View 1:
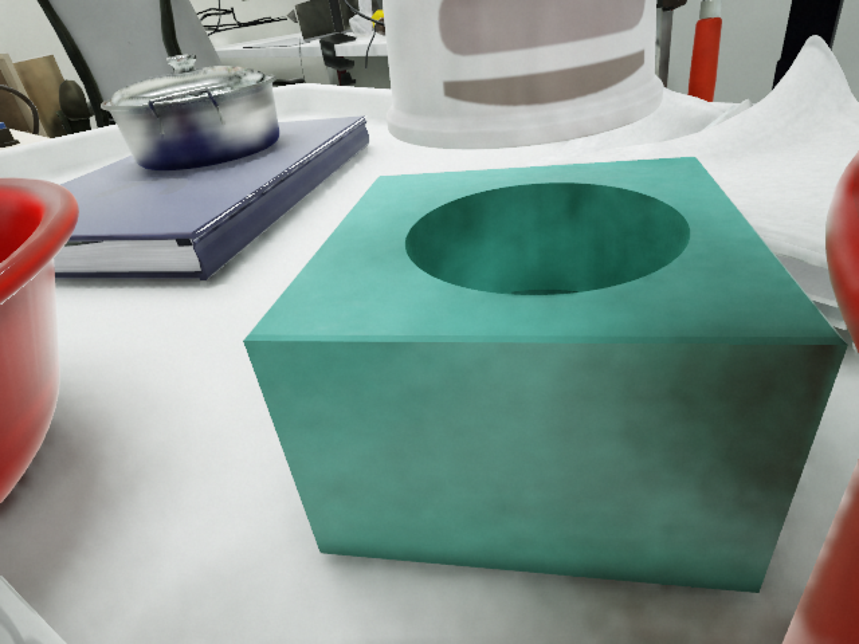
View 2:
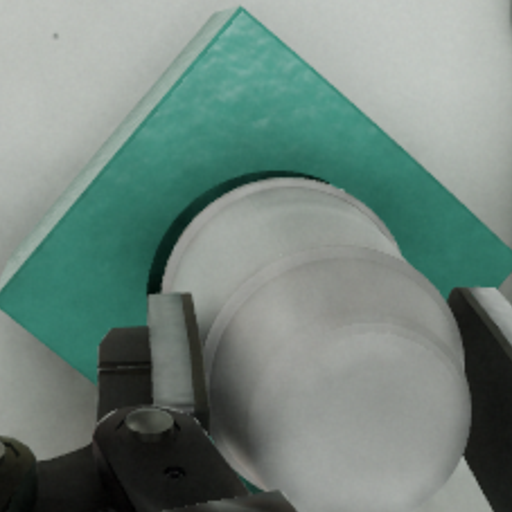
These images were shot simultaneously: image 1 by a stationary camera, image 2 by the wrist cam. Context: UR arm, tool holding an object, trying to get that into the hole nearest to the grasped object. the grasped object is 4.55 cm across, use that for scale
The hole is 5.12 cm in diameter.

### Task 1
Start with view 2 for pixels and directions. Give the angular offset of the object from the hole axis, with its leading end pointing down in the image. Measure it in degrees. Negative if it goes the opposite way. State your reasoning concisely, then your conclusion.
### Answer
Leading end at (285, 301)
50 mm back along its center line: (335, 381)
If it were straight, that would be at (341, 380)
The difference has a component of 0.6 px down in the image
At about 6.83 px/mm, that's 0.6 / 6.83 = 0.1 mm
Its rear end leans asin(0.1 / 50) = 0° that way
So: 0
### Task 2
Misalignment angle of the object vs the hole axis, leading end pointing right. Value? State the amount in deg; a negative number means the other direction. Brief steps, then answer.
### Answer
Leading end at (285, 301)
50 mm back along its center line: (335, 381)
If it were straight, that would be at (341, 380)
The difference has a component of 5.6 px left
At about 6.94 px/mm, that's 5.6 / 6.94 = 0.8 mm
Its rear end leans asin(0.8 / 50) = 1° that way, so its leading end points right
So: 1
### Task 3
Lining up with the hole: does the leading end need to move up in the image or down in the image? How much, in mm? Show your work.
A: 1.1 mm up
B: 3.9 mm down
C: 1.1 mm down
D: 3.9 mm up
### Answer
Leading end at (285, 301), hole at (273, 297)
Gap along the axis ≈ 20.6 mm
Pushed straight in, it lands at (268, 278)
Its miss has a component of 19.2 px up in the image
Scale that way ≈ 4.87 px/mm
Offset = 19.2 / 4.87 = 3.9 mm
So: B
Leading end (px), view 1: (518, 111)
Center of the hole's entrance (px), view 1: (540, 227)
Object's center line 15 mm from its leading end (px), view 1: (514, 12)
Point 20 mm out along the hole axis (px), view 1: (539, 116)
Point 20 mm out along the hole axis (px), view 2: (290, 321)
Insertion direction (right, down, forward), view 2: [0.03, -0.20, 0.98]
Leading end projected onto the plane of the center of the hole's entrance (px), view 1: (521, 223)
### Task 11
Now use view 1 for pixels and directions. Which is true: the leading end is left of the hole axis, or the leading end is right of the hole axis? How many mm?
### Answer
Left, 3.4 mm
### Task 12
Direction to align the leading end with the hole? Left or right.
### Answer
Right
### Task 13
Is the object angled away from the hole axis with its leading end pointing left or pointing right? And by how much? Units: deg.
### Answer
Right, 1°
